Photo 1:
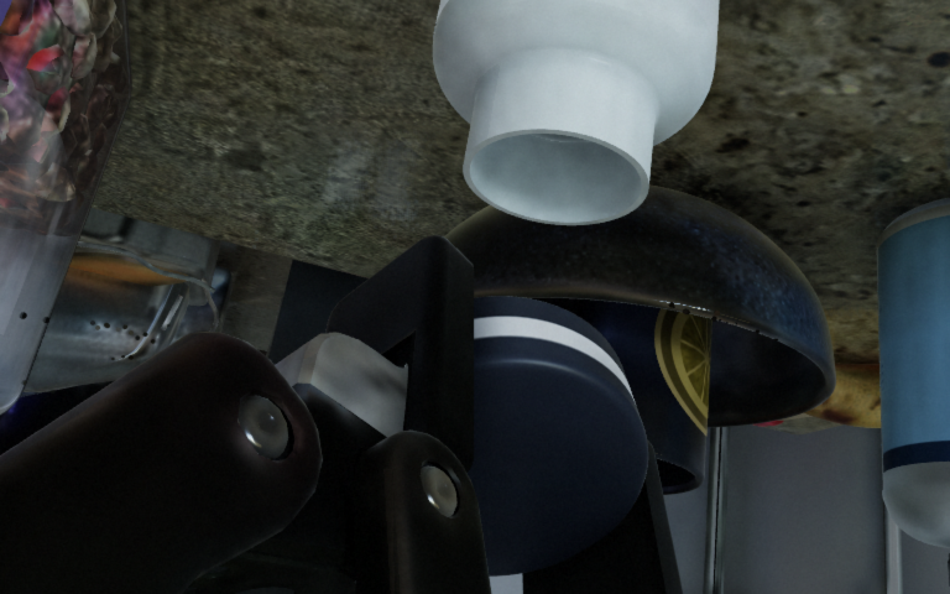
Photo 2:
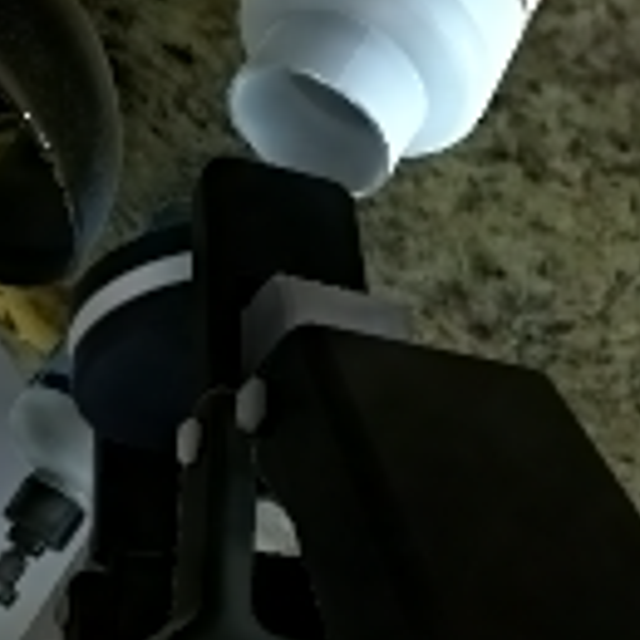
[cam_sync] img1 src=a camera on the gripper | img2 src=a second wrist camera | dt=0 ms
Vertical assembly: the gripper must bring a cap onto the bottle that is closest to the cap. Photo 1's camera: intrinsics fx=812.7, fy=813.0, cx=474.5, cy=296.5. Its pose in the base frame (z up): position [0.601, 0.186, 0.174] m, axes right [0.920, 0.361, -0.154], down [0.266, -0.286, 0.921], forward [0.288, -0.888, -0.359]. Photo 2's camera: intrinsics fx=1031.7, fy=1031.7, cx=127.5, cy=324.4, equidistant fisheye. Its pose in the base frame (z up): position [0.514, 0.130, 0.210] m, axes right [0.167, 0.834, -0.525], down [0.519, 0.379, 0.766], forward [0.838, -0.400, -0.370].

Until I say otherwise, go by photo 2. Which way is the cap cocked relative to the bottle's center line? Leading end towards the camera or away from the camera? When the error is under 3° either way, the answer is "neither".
away
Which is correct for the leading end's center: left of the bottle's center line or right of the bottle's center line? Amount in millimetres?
right, 0.5 mm
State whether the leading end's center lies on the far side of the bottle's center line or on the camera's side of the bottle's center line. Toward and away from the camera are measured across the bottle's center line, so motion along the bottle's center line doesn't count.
camera's side
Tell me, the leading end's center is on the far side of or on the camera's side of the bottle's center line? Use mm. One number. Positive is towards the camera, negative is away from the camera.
7.1
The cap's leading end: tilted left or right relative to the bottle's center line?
left
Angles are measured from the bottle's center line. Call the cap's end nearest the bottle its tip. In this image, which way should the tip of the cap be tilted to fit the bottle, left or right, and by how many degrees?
Right, 34 degrees
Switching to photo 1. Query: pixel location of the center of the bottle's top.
(554, 182)
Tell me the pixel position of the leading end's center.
(491, 409)
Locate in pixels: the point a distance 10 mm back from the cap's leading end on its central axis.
(498, 457)
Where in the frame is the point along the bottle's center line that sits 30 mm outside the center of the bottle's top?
(531, 348)
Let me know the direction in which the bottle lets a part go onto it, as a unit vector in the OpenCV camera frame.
[0.15, -0.92, 0.36]
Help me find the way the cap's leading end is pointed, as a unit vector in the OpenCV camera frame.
[-0.07, -0.53, 0.84]
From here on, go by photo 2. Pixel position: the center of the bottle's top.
(307, 134)
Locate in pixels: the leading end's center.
(199, 305)
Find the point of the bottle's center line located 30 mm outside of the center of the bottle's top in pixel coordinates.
(223, 262)
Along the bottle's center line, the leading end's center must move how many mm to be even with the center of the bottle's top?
41.9 mm
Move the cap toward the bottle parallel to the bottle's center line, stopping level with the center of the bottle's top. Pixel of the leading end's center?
(323, 115)
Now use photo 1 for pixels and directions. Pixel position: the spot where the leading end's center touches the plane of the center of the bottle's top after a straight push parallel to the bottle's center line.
(528, 162)
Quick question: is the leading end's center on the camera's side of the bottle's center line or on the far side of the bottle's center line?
camera's side
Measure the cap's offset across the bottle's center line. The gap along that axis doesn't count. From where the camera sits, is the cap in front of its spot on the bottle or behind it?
in front
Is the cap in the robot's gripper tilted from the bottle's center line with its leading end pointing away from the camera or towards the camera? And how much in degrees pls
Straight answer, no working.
away, 37°
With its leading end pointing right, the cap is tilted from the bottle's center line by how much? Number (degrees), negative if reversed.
-11
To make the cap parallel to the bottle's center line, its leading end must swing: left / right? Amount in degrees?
right, 11°
